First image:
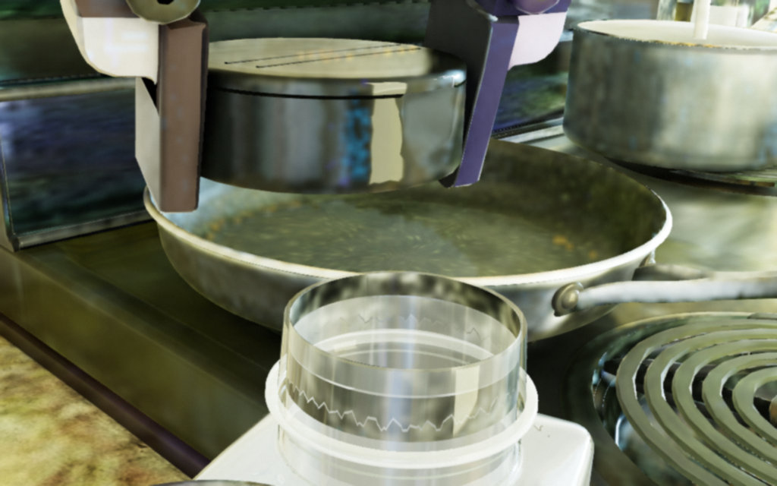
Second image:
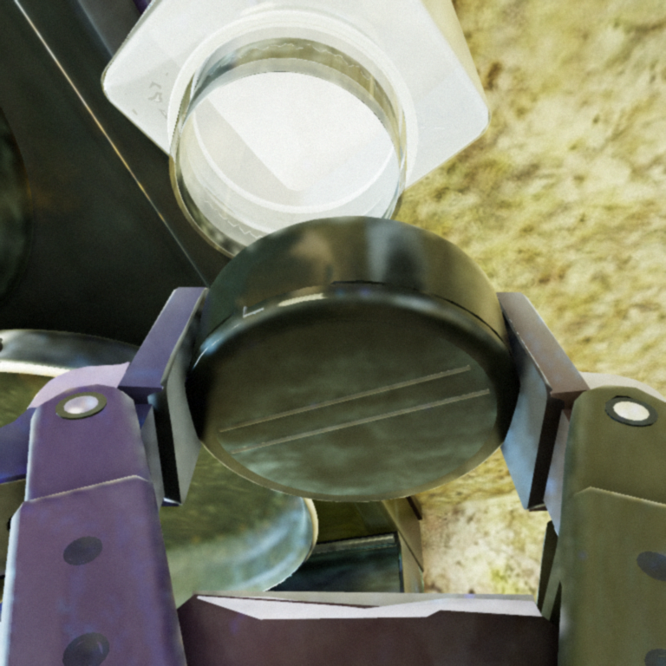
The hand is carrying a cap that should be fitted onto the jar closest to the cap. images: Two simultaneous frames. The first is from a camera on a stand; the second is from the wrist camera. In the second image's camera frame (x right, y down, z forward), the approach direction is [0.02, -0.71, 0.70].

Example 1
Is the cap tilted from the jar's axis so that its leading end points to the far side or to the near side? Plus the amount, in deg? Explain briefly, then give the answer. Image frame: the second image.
Leading end at (350, 337)
10 mm back along its center line: (351, 378)
If it were straight, that would be at (350, 378)
The difference has a component of 0.0 px to the near side
At about 3.74 px/mm, that's 0.0 / 3.74 = 0.0 mm
Its tail end leans asin(0.0 / 10) = 0° that way
Final answer: 0°
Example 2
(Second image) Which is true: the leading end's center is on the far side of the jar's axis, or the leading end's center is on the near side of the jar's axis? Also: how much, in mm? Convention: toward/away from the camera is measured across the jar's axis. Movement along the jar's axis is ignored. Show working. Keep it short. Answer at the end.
The second image: leading end at (350, 337), jar at (288, 184)
The first image: leading end at (320, 155), jar at (405, 315)
Let g be the gap along the axis, d the offset away from the second image's camera, and s the offset to the right in the second image
s ≈ 14.1 mm
In the second image it looks 25.6 mm out along the axis: 0.53 g + 0.85 d - 0.09 s = 25.6
In the first image it looks 30.1 mm out along the axis: 0.91 g + 0.37 d - 0.17 s = 30.1
Solving: g = 30.6 mm, d = 12.5 mm
Final answer: 12.5 mm to the far side
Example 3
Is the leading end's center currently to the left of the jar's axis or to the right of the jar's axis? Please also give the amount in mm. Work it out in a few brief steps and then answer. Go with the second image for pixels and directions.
Leading end at (350, 337), jar at (288, 184)
Gap along the axis ≈ 30.4 mm
Pushed straight on, it lands at (350, 239)
Its miss has a component of 65.8 px right
Scale that way ≈ 4.67 px/mm
Offset = 65.8 / 4.67 = 14.1 mm
Final answer: 14.1 mm right
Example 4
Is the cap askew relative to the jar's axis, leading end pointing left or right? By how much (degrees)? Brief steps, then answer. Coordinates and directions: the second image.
Leading end at (350, 337)
10 mm back along its center line: (351, 378)
If it were straight, that would be at (350, 378)
The difference has a component of 0.5 px right
At about 5.71 px/mm, that's 0.5 / 5.71 = 0.1 mm
Its tail end leans asin(0.1 / 10) = 1° that way, so its leading end points left
Final answer: 1° left
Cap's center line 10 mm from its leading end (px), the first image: (321, 104)
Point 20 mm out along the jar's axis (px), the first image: (410, 220)
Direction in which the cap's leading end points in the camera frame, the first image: [-0.04, 0.94, 0.34]
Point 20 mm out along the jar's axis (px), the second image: (280, 242)
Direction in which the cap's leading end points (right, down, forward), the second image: [0.01, -0.71, 0.70]
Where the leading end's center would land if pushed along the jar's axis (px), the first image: (318, 298)
